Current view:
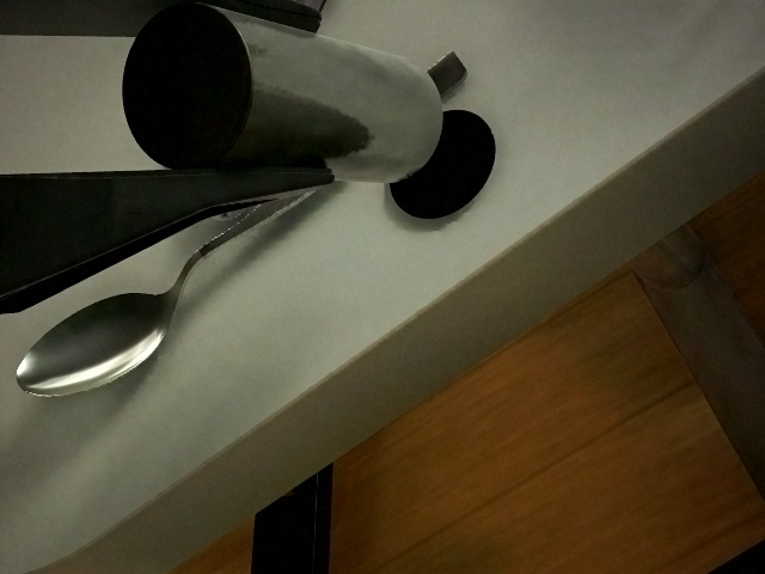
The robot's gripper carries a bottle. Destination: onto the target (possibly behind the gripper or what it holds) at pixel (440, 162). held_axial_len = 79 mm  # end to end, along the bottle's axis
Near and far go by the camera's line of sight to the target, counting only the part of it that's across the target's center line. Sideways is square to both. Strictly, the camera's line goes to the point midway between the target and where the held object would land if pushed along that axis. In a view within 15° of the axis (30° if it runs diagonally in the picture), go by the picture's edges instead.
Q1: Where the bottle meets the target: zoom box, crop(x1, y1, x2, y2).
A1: crop(80, 0, 530, 450)
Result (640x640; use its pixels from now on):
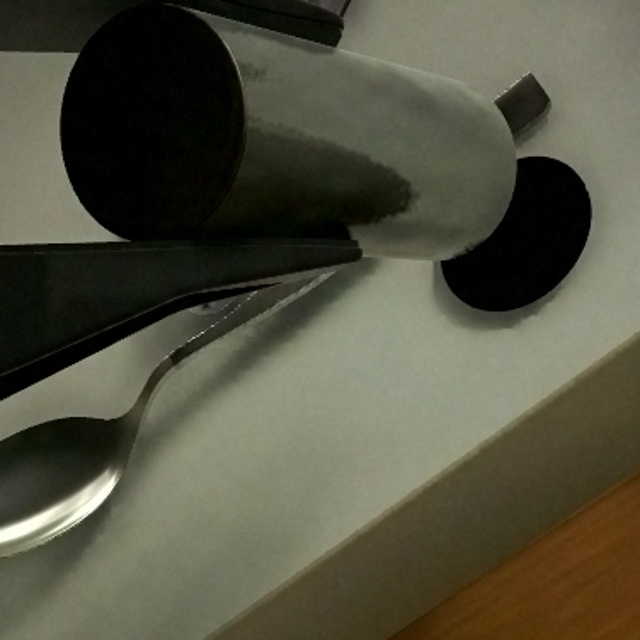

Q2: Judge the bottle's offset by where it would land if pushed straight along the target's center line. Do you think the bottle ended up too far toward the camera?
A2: Yes

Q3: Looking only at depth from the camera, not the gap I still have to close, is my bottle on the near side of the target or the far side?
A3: It's on the near side.

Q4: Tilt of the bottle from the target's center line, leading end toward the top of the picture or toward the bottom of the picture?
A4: Up

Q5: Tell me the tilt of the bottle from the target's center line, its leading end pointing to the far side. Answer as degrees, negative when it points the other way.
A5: +20

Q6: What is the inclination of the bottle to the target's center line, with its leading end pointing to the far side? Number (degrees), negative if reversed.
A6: +20
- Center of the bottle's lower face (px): (435, 170)
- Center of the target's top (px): (512, 231)
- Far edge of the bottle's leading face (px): (371, 123)
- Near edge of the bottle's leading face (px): (502, 219)
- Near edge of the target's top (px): (561, 276)
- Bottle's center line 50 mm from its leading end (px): (271, 143)
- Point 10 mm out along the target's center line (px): (485, 207)
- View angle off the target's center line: 42 degrees
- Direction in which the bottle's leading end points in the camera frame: [0.49, -0.05, 0.87]

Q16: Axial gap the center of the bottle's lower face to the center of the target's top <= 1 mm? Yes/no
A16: No
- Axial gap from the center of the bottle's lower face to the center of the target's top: 27.6 mm
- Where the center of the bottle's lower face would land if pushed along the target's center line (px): (513, 240)
